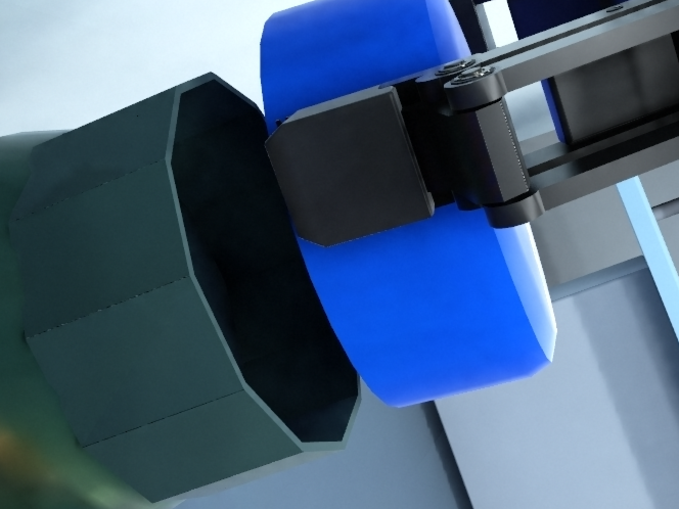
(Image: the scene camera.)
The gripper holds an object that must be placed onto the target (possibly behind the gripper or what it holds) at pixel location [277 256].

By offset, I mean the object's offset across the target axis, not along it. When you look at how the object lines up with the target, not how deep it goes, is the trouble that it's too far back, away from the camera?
Yes
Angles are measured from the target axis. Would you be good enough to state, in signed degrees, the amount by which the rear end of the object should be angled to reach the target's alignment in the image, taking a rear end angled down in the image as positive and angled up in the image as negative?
-4°
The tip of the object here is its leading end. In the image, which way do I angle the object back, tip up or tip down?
Tip down
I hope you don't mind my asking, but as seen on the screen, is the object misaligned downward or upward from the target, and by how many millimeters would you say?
Upward, 4.0 mm
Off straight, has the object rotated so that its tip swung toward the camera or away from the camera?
Toward the camera
